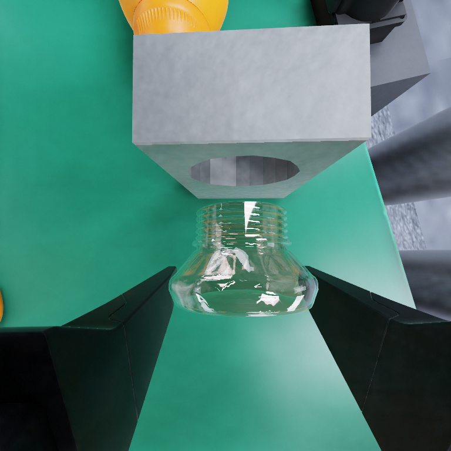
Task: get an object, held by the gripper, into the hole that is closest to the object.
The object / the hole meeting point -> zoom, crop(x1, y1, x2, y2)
crop(130, 70, 390, 330)
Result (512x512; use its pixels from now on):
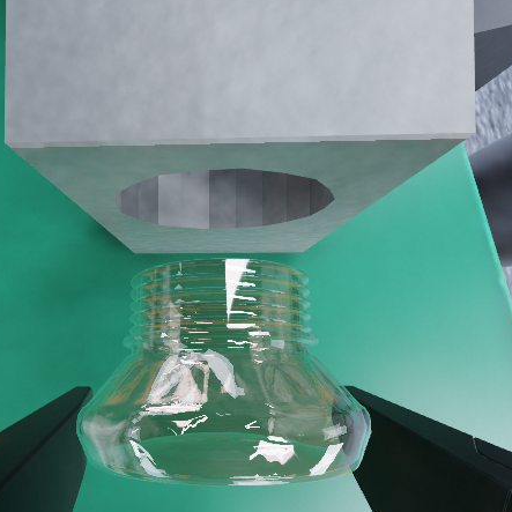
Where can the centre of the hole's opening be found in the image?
(221, 206)
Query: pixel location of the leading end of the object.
(218, 282)
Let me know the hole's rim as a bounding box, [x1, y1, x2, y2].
[115, 168, 333, 229]
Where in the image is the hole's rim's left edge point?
(116, 208)
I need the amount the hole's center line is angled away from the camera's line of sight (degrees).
75°
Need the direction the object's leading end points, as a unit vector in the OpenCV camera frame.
[0.00, -0.98, 0.20]
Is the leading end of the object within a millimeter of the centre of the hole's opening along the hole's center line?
no
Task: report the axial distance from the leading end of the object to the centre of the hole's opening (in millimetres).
20.5 mm
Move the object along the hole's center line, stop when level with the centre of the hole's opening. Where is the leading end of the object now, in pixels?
(218, 202)
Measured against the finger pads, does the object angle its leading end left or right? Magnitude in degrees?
0°
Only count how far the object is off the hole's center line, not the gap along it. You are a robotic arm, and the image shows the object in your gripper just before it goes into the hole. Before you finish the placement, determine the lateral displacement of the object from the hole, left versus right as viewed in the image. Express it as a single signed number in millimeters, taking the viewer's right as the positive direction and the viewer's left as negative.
-0.8 mm
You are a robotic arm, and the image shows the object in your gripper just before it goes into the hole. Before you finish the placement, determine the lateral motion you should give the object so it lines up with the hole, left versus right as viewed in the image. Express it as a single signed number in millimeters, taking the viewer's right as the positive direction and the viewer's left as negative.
+0.8 mm
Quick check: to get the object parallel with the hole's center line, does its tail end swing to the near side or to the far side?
far side
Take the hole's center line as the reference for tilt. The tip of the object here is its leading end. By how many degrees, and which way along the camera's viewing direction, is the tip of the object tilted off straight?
10° away from the camera
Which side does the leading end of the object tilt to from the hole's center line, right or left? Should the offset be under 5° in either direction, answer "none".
none
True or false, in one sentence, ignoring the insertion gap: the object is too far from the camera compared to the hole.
False, it is not too far from the camera.
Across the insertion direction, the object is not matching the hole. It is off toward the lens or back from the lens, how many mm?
Toward the lens, 3.9 mm.
